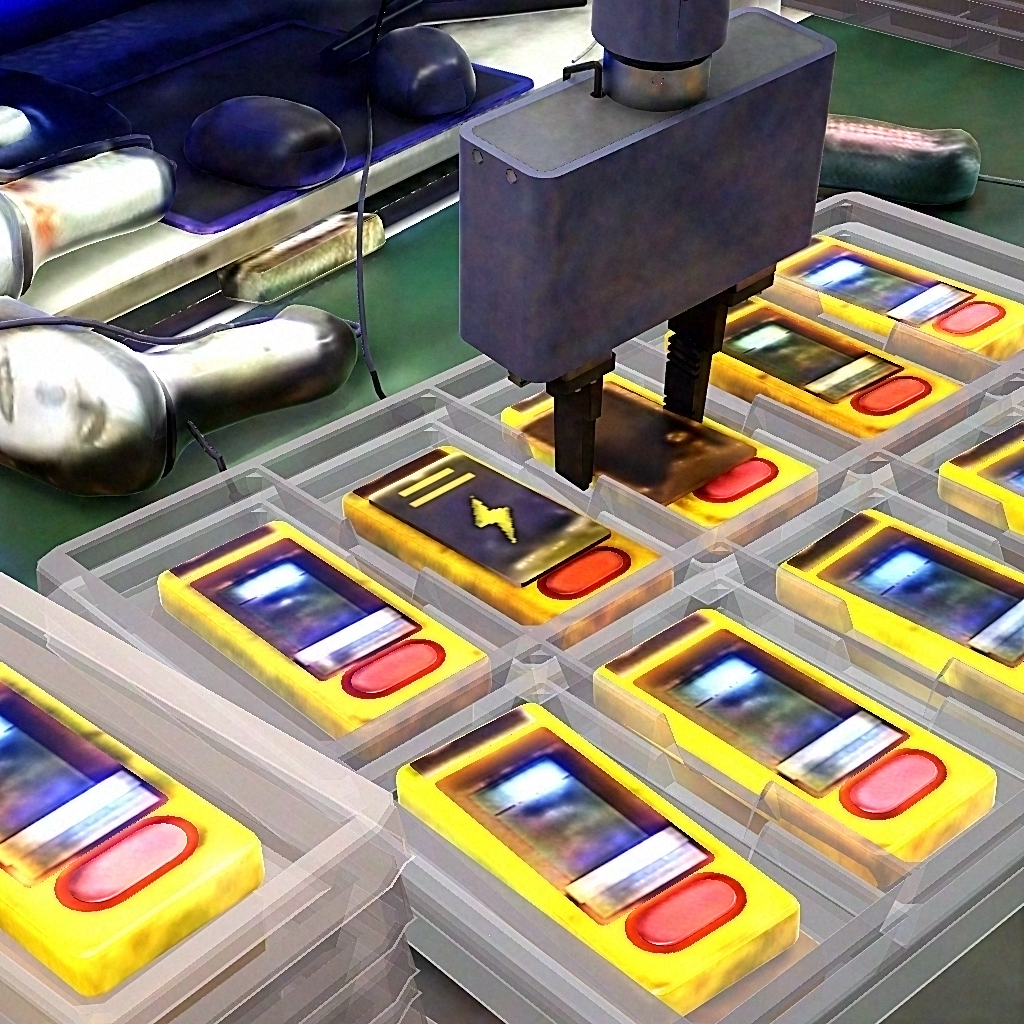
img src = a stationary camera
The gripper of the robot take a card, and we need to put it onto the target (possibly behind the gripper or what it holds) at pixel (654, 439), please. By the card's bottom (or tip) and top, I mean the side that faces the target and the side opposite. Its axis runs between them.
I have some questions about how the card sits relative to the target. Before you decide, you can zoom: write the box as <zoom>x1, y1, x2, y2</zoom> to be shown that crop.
<zoom>350, 170, 930, 750</zoom>
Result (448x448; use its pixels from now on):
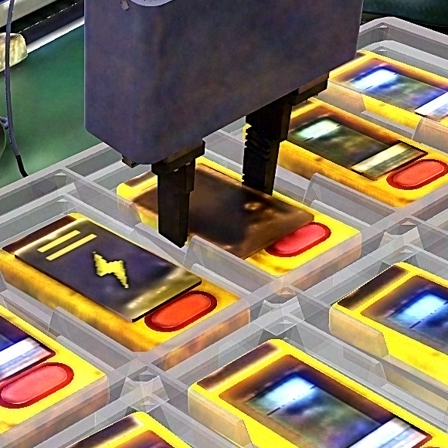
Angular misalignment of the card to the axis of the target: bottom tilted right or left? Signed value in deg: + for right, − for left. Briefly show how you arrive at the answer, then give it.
Bottom at [217, 211]
10 mm back along its center line: [216, 194]
If it were straight, that would be at [217, 194]
The difference has a component of 0.5 px left
At about 1.95 px/mm, that's 0.5 / 1.95 = 0.3 mm
Its top leans asin(0.3 / 10) = 2° that way, so its bottom points right
Answer: 2
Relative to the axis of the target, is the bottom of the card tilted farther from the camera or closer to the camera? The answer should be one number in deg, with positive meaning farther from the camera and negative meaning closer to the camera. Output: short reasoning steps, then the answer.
If it were straight, the card would be seen about 60° from end-on
It's seen about 60° from end-on
Its top leans 60 - 60 = 0°
Answer: 0
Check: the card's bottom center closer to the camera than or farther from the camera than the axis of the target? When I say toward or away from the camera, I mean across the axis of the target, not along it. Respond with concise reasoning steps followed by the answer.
Bottom at [217, 211], target at [235, 207]
Gap along the axis ≈ 5.3 mm
Pushed straight on, it lands at [217, 220]
Its miss has a component of 12.0 px closer to the camera
Scale that way ≈ 0.97 px/mm
Offset = 12.0 / 0.97 = 12.4 mm
Answer: closer
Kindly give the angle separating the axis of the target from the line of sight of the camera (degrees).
60°
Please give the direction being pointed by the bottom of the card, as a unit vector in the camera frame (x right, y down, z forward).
[0.07, 0.85, 0.53]
